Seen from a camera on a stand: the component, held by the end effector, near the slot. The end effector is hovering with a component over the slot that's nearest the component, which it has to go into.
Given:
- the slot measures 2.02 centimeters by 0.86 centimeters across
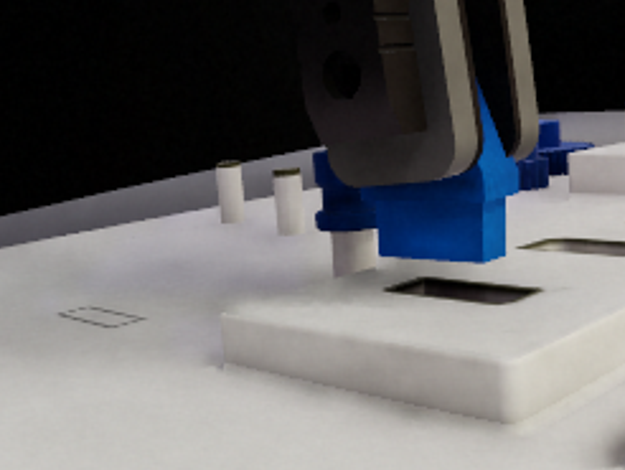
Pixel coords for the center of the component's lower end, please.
(441, 256)
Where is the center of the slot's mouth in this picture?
(460, 289)
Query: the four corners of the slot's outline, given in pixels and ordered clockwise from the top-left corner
(387, 289), (423, 278), (536, 289), (502, 303)
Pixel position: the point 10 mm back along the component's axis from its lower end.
(438, 187)
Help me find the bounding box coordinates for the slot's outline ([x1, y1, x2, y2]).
[387, 278, 536, 303]
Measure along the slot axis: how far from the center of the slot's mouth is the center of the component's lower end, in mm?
5 mm
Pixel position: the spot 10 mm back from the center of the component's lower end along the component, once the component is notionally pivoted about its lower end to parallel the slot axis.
(437, 187)
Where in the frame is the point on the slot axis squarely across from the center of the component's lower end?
(458, 256)
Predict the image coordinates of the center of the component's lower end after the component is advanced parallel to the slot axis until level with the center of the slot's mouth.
(443, 288)
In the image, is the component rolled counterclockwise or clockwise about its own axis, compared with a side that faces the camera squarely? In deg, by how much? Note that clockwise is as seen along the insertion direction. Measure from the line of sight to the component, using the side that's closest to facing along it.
32 degrees clockwise
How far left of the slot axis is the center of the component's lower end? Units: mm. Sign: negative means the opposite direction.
2
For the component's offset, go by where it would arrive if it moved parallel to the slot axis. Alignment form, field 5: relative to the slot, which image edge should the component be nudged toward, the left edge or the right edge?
Right edge
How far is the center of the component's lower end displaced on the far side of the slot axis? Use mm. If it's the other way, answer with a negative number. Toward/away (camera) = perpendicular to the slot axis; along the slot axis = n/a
1
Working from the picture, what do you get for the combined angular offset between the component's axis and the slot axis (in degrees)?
1
